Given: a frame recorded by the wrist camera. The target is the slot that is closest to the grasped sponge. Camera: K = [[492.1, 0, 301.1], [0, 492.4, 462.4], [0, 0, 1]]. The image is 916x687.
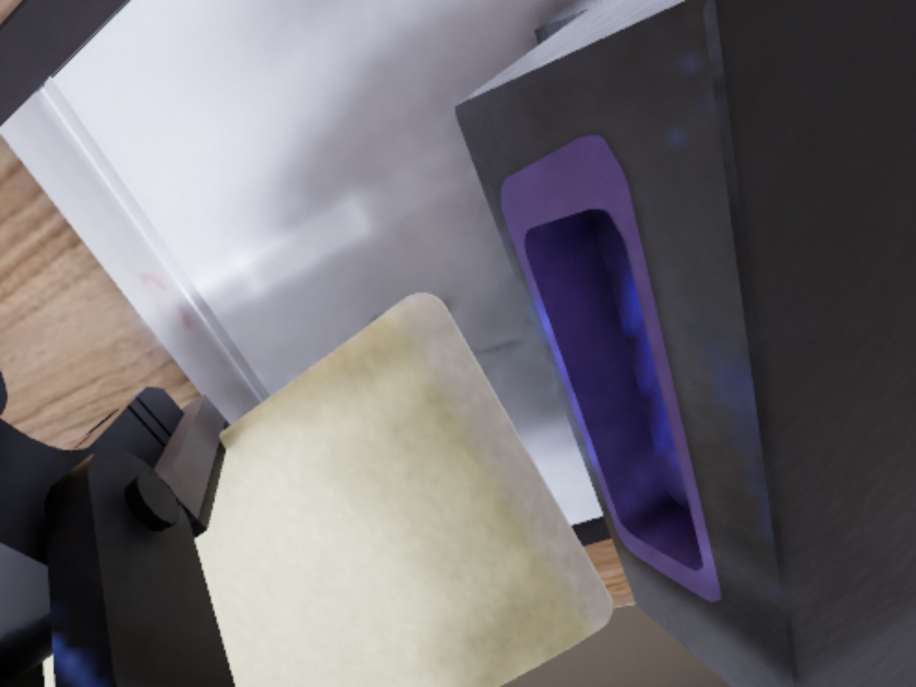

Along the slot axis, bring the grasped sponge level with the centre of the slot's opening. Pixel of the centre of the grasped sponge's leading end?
(626, 400)
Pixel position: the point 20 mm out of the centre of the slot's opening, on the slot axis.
(523, 479)
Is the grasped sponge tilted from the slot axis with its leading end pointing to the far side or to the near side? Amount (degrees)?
near side, 4 degrees
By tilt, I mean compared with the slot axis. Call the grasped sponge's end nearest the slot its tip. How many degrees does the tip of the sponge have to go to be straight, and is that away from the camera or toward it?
4°, away from the camera
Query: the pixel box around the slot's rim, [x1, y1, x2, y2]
[526, 210, 703, 565]
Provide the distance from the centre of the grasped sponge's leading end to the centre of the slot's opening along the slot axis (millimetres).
19.4 mm
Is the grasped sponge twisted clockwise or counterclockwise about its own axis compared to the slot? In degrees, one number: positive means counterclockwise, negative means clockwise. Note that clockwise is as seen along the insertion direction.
7
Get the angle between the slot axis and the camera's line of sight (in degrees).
65 degrees
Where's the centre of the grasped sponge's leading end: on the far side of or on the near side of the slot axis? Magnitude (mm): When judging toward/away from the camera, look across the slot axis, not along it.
near side, 6.0 mm
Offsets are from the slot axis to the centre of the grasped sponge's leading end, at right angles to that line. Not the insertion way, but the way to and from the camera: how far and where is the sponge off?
6.0 mm too close to the camera
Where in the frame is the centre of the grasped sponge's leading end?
(527, 463)
